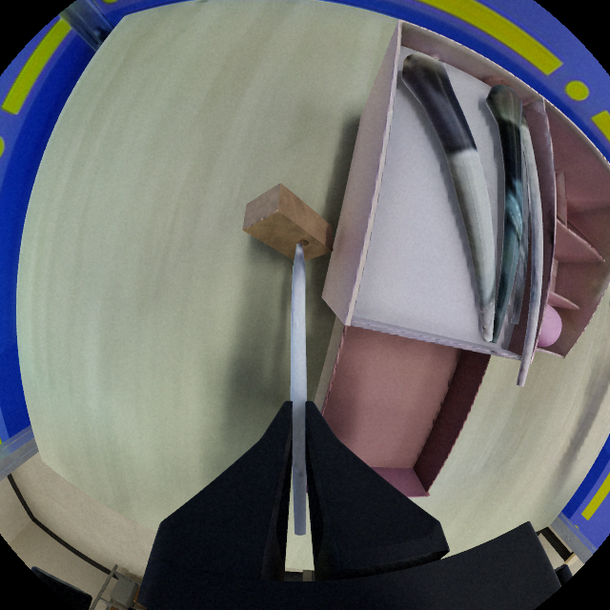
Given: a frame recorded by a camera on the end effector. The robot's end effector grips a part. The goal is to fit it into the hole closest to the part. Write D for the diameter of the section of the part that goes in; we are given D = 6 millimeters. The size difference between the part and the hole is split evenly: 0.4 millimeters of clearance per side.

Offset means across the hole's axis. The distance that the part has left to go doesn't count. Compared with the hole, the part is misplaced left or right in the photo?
Left
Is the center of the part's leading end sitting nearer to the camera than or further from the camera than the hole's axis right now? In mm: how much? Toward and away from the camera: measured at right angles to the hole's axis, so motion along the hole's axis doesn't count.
8 mm nearer
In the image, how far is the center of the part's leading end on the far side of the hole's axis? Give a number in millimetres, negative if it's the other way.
-8
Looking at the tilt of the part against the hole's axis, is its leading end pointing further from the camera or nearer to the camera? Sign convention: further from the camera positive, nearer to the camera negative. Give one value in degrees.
5.7
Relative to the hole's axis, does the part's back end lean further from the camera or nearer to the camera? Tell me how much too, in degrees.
5.7° nearer
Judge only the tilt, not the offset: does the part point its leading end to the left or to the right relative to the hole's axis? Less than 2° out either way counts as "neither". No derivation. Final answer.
neither
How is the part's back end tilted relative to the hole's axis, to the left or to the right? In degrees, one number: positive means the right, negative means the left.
0.6
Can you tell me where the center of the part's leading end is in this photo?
(299, 245)
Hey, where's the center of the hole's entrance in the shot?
(303, 242)
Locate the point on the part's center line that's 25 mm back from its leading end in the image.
(299, 284)
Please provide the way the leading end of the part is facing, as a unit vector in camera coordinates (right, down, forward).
[0.00, -0.91, 0.42]
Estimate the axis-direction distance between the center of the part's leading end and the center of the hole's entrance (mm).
7
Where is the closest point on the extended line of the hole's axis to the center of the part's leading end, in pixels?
(302, 252)
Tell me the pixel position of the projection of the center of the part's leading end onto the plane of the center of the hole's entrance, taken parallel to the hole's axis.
(299, 235)
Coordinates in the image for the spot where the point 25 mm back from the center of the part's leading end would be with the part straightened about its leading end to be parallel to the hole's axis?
(298, 287)
